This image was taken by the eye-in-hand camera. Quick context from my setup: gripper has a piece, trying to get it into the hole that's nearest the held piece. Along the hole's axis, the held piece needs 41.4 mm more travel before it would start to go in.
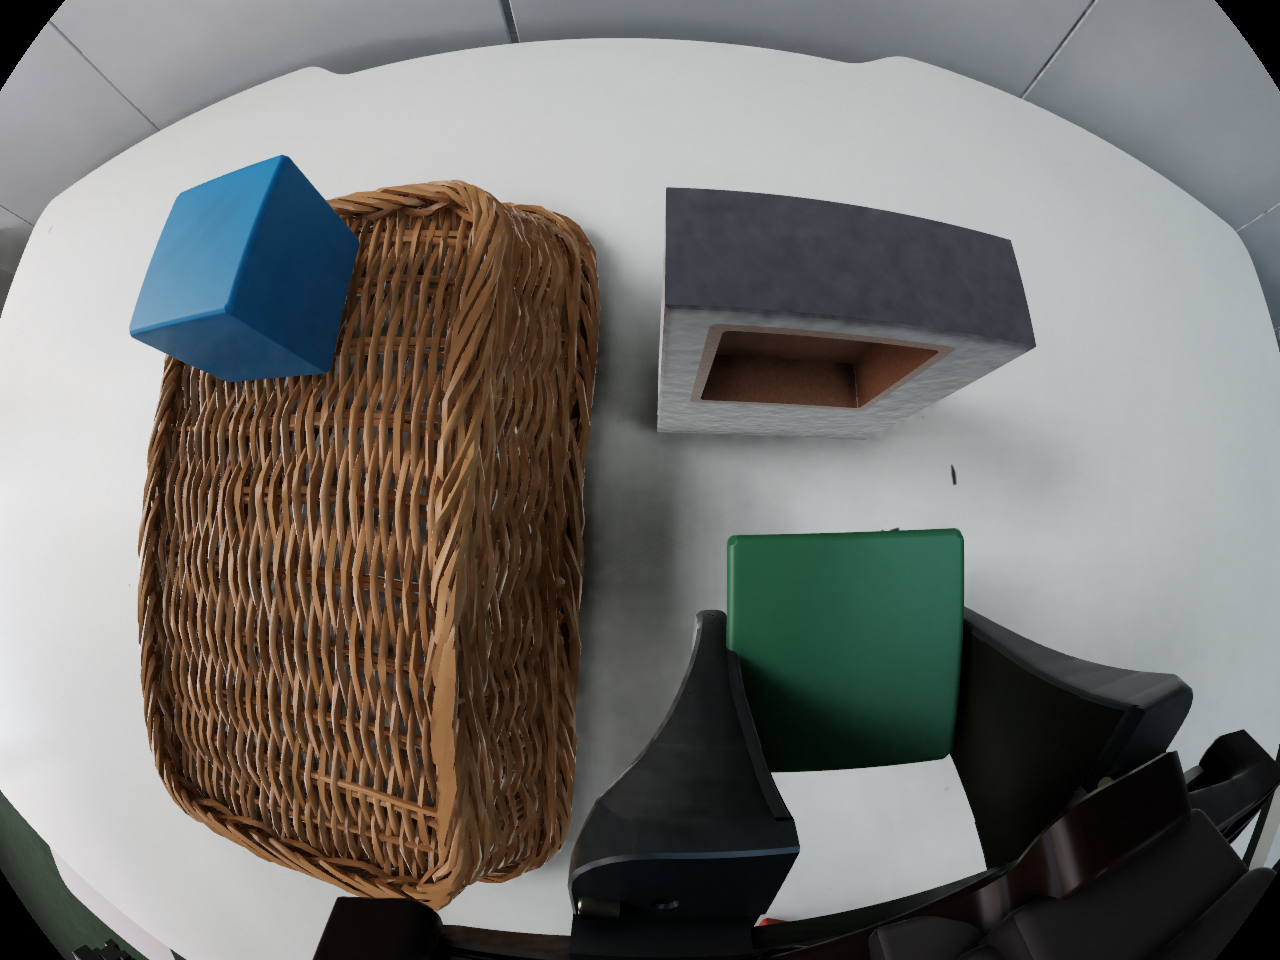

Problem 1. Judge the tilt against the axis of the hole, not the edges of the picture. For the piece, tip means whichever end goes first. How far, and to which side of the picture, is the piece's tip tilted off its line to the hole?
2° to the left
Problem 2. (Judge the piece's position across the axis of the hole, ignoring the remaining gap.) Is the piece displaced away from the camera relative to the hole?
No
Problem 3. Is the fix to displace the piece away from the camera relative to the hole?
Yes
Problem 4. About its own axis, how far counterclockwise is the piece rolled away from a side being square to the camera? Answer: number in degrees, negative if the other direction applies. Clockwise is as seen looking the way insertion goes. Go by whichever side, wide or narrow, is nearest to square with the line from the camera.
-11
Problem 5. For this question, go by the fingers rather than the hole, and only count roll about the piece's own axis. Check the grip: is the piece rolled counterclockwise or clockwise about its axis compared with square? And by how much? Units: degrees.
Counterclockwise, 10°
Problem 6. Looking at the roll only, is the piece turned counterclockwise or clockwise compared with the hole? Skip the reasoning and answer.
Counterclockwise
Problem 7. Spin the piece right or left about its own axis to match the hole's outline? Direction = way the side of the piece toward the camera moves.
Right
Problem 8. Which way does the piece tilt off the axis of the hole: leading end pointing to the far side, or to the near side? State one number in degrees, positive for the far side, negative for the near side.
-1
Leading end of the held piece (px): (829, 534)
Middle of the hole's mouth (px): (806, 376)
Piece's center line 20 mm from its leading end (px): (829, 617)
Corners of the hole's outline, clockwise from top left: (723, 330), (940, 350), (859, 408), (700, 400)
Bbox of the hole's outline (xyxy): [700, 330, 940, 408]
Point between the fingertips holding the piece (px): (821, 635)
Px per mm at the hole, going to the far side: 1.2
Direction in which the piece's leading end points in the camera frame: [0.00, -0.99, 0.13]
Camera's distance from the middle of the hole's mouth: 13.9 cm
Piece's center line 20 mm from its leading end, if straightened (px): (827, 617)
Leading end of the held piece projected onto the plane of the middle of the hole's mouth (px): (824, 369)
